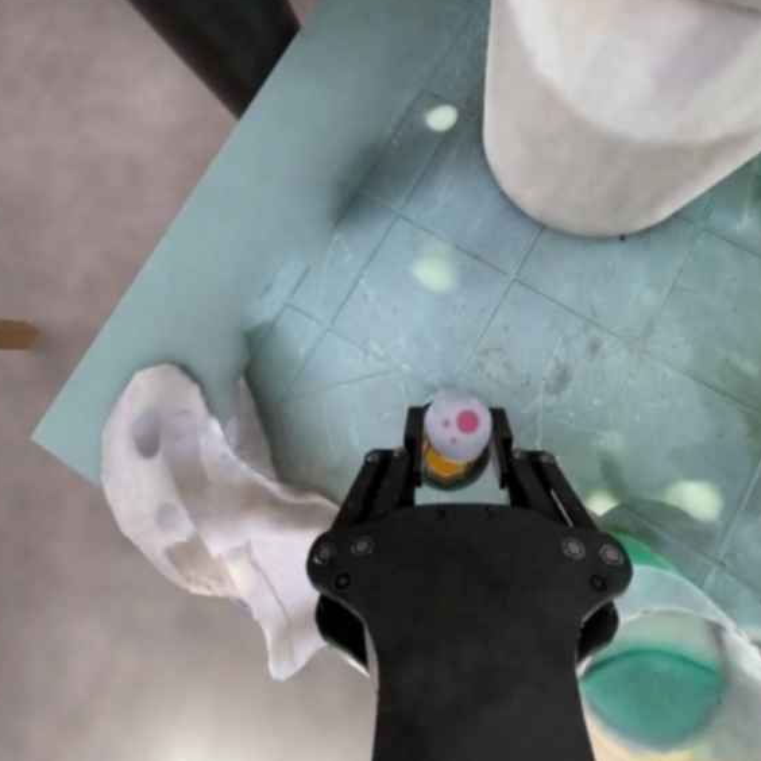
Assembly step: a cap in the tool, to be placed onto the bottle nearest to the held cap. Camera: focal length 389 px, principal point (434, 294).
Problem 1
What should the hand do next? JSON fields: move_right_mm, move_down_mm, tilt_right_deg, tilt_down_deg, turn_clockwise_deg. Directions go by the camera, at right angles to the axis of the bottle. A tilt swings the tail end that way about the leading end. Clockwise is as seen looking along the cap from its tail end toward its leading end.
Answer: {"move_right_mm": -5.0, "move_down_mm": 18.4, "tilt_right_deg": -4, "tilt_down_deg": 6, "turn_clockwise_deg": 0}
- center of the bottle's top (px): (445, 462)
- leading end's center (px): (456, 424)
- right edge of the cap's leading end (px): (487, 424)
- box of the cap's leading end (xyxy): [424, 392, 487, 458]
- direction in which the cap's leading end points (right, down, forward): [-0.01, 0.27, 0.96]
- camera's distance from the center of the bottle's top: 20.0 cm
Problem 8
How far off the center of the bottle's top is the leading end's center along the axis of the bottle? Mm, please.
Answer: Unclear when looking along the axis: probably 2 to 23 mm. A look from the side would help.
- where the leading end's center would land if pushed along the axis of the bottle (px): (456, 422)
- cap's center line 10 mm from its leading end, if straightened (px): (455, 428)
